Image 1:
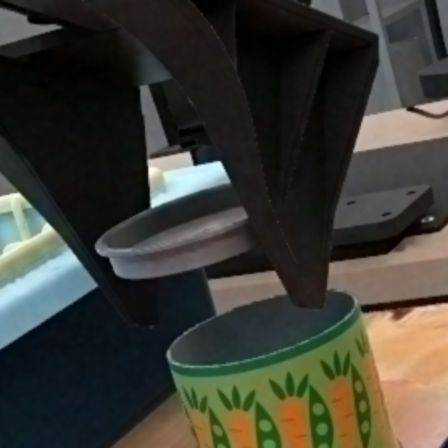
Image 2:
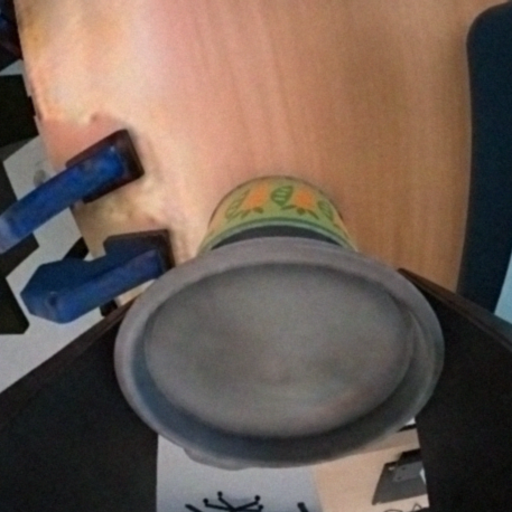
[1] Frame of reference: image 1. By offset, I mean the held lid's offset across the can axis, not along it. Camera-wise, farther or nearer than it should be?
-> Nearer
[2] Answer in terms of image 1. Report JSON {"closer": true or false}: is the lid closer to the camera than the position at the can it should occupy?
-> {"closer": true}
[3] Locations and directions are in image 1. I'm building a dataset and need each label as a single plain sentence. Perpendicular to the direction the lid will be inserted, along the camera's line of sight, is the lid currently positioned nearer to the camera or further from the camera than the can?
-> It is positioned nearer to the camera.
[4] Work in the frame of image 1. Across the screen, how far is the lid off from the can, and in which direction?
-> 8 mm to the left
